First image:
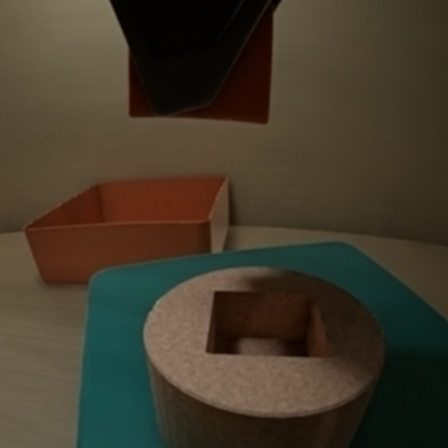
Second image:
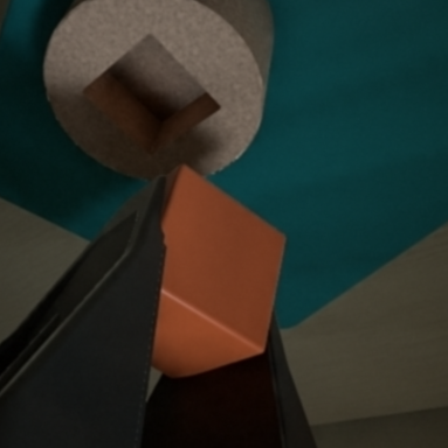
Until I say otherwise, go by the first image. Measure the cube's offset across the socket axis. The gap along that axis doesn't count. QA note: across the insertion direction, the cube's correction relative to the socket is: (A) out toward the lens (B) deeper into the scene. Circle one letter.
A
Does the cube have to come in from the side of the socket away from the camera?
Yes
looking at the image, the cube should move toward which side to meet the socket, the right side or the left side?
the right side
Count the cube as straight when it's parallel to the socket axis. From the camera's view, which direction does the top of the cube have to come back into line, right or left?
Left
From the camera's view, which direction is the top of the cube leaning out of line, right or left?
Right
